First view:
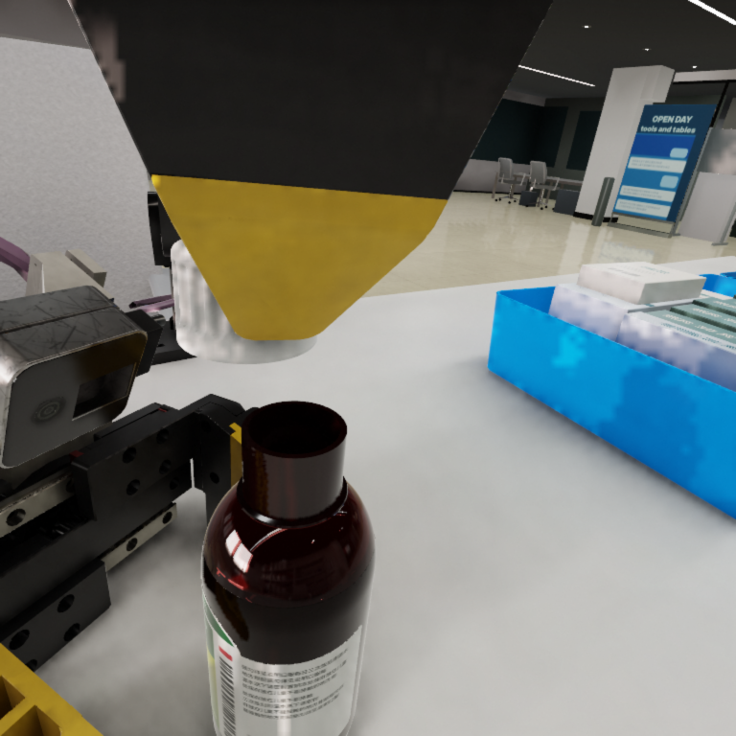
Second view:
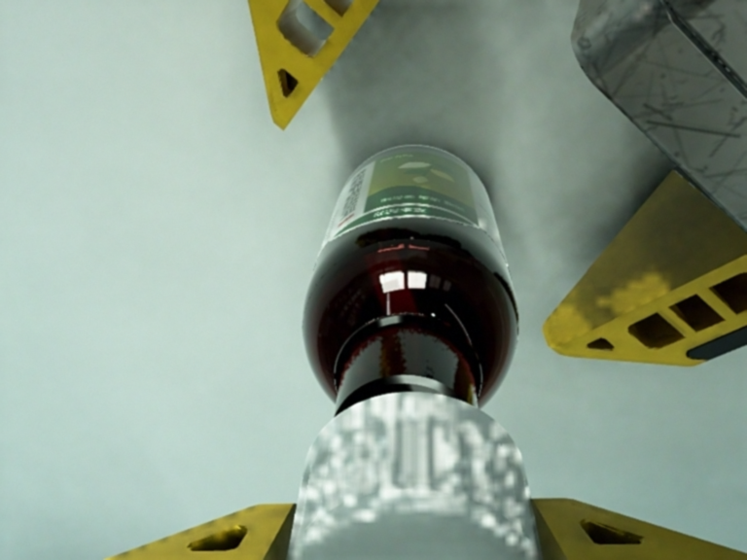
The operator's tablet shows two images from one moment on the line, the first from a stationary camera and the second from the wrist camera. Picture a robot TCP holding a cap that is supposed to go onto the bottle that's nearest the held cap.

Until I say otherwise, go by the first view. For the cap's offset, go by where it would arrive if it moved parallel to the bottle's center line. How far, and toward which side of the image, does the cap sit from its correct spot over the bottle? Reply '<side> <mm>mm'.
left 10.6mm

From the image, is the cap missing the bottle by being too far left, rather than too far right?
Yes

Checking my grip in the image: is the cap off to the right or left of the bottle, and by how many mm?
Left, 10.6 mm
